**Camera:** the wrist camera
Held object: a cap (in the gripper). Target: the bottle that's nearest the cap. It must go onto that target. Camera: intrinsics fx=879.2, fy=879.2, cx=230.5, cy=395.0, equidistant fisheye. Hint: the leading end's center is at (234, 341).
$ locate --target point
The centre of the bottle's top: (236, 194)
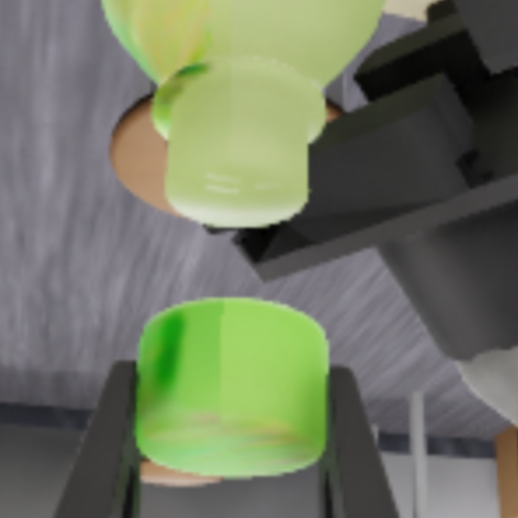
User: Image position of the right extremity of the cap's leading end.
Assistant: (327, 343)
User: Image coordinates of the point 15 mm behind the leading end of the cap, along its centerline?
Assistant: (231, 429)
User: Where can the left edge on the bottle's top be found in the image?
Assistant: (164, 193)
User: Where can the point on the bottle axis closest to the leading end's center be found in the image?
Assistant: (234, 333)
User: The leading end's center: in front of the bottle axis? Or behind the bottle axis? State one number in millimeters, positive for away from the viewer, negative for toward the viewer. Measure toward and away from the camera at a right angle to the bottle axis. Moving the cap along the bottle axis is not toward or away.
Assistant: 3.3
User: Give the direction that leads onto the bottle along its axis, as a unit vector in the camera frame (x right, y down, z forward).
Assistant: [0.02, -0.95, 0.31]
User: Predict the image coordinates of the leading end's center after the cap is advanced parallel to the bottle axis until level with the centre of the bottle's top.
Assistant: (236, 204)
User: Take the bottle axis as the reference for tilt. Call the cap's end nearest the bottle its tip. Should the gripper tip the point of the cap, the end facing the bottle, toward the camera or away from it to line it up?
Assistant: Toward the camera
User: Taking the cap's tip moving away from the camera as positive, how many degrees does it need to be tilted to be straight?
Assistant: -4°
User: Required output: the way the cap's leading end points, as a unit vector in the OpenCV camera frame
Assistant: [0.03, -0.93, 0.37]
